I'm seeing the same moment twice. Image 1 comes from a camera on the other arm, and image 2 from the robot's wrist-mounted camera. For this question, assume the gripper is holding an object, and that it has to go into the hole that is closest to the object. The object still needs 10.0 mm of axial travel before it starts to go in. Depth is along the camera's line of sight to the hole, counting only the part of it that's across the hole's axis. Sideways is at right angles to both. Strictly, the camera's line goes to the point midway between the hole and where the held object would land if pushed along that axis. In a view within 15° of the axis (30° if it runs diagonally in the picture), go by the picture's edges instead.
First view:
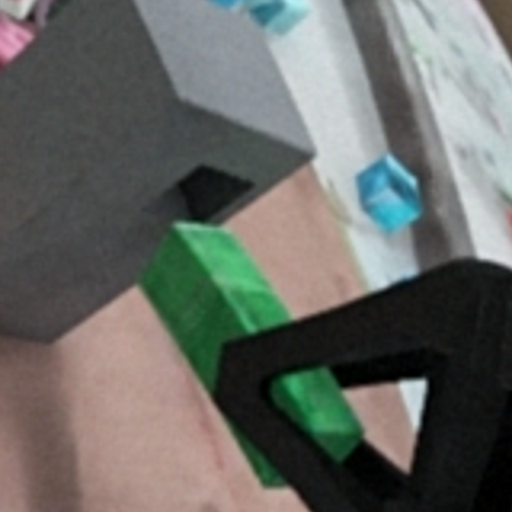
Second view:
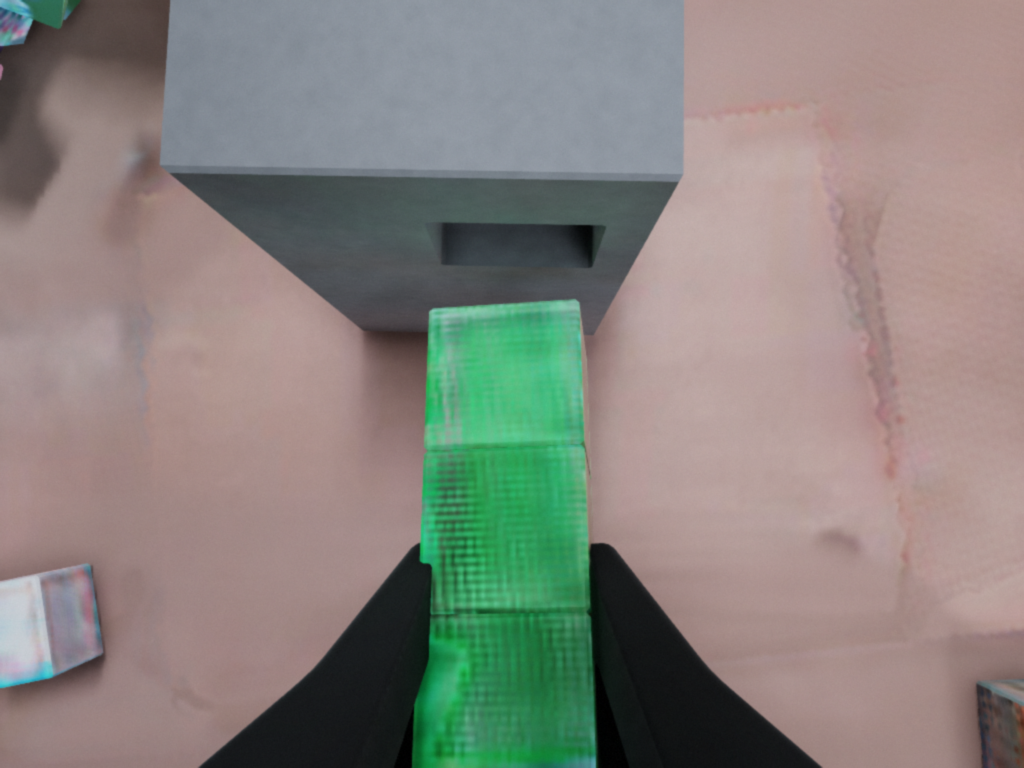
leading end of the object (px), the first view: x=182, y=255
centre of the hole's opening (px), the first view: x=199, y=197
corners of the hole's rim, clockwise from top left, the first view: x=139, y=210, x=201, y=163, x=257, y=184, x=196, y=228
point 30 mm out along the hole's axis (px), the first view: x=241, y=312
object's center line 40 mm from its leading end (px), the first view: x=271, y=387
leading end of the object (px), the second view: x=512, y=333
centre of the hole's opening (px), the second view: x=515, y=247
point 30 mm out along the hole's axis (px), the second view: x=510, y=474
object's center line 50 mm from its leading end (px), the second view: x=514, y=706
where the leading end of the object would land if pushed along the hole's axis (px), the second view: x=514, y=265
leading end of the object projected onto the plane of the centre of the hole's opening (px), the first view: x=169, y=218
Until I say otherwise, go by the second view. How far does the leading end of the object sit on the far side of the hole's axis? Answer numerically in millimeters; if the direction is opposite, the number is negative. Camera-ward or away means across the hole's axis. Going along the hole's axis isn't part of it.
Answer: 10
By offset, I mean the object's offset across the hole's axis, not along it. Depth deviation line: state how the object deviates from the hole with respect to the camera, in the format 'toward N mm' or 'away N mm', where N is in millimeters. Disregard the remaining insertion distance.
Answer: away 10 mm
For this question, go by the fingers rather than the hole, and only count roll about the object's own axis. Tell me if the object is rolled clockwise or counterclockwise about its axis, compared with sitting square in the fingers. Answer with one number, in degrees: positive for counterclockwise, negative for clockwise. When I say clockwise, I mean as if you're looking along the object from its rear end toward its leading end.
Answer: 7.4
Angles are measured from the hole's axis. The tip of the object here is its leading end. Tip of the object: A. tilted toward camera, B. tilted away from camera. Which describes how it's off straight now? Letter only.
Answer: B
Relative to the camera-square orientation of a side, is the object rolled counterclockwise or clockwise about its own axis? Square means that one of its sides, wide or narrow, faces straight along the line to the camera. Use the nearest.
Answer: counterclockwise
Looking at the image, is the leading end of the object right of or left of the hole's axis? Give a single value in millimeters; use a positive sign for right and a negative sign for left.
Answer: 0
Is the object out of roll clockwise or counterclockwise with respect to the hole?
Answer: counterclockwise
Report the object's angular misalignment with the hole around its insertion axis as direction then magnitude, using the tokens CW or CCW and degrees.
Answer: CCW 7.2
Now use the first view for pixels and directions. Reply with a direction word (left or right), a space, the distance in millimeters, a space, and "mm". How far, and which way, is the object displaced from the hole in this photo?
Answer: left 9 mm
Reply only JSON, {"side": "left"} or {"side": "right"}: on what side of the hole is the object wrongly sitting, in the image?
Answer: {"side": "left"}
